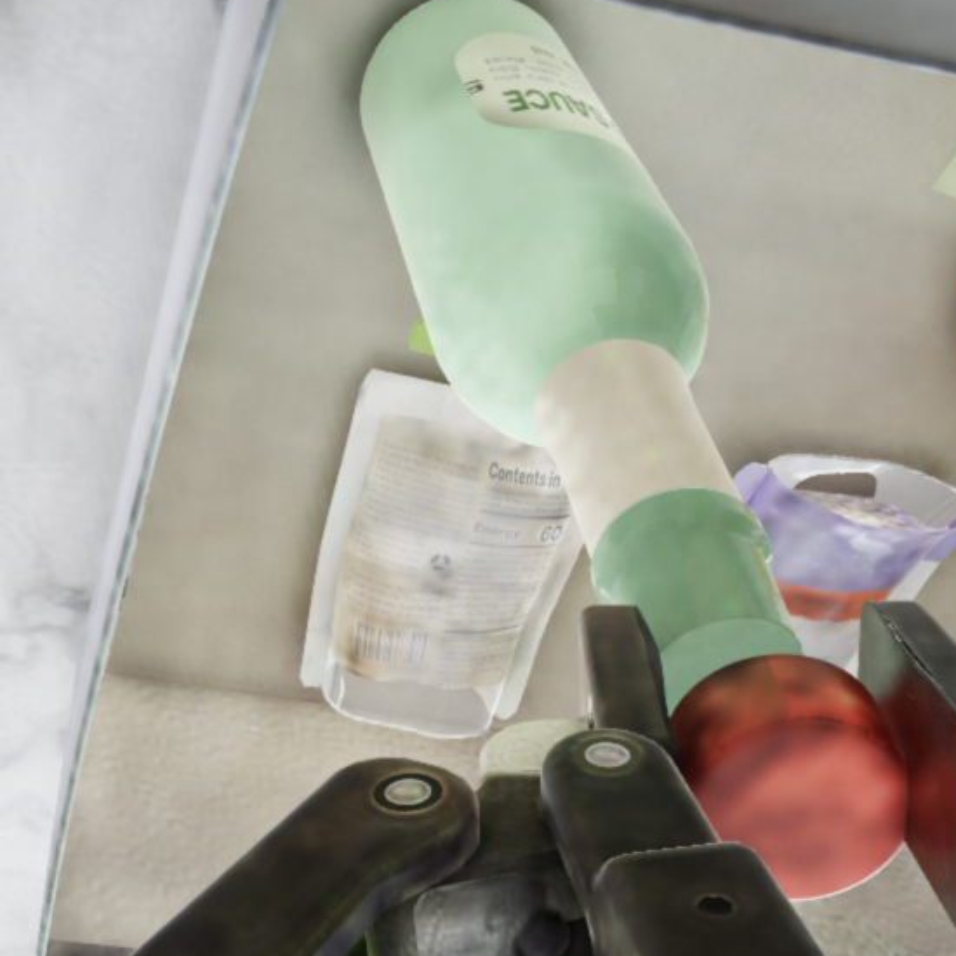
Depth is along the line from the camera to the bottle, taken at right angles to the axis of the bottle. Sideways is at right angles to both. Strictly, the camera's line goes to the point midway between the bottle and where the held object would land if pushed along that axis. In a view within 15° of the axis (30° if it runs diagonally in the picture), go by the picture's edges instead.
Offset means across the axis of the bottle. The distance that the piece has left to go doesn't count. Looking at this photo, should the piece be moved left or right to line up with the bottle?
It should be moved left.
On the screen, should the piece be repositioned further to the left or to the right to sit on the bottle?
It should be repositioned further to the left.
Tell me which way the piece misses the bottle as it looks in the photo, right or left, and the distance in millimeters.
Right, 2.3 millimeters
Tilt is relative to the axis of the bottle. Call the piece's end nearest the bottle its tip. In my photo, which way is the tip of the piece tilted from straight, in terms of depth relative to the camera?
Away from the camera
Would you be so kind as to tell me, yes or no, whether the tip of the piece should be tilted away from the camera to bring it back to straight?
No
